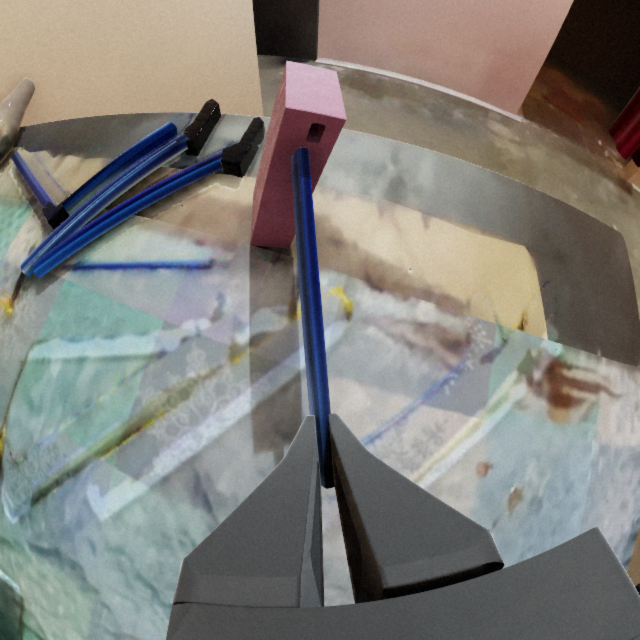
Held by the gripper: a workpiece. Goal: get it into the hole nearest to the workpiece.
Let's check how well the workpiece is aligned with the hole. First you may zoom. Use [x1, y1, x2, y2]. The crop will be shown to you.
[220, 80, 360, 220]
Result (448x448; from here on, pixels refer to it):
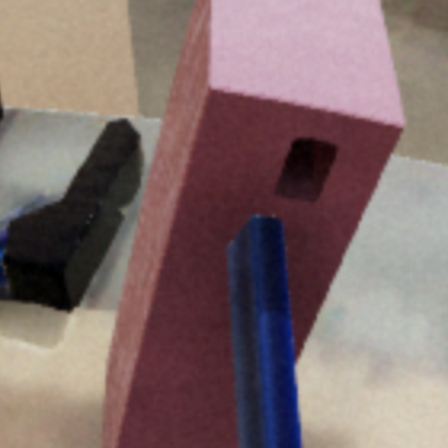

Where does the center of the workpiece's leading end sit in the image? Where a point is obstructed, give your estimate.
(254, 233)

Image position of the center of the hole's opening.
(306, 170)

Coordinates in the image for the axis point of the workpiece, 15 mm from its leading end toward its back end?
(261, 332)

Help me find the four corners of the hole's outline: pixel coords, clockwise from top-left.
(294, 135), (341, 144), (316, 203), (272, 195)

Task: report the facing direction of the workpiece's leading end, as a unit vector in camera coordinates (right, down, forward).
[-0.08, -0.99, 0.10]

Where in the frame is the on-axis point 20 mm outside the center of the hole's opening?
(315, 275)

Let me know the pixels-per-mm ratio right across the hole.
8.0

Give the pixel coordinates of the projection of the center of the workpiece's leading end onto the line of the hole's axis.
(308, 191)

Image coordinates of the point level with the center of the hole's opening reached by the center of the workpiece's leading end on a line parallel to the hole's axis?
(253, 211)

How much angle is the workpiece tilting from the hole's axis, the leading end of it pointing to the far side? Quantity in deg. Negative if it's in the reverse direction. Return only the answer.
-14

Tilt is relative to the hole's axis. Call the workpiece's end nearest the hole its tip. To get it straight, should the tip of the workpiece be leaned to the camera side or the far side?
Lean it 14° to the far side.

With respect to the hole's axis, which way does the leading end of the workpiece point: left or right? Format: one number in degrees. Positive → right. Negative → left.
-1

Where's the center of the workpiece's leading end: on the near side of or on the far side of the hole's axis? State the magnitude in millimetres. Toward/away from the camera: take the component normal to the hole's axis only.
6.6 mm to the far side

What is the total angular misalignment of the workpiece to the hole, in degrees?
14
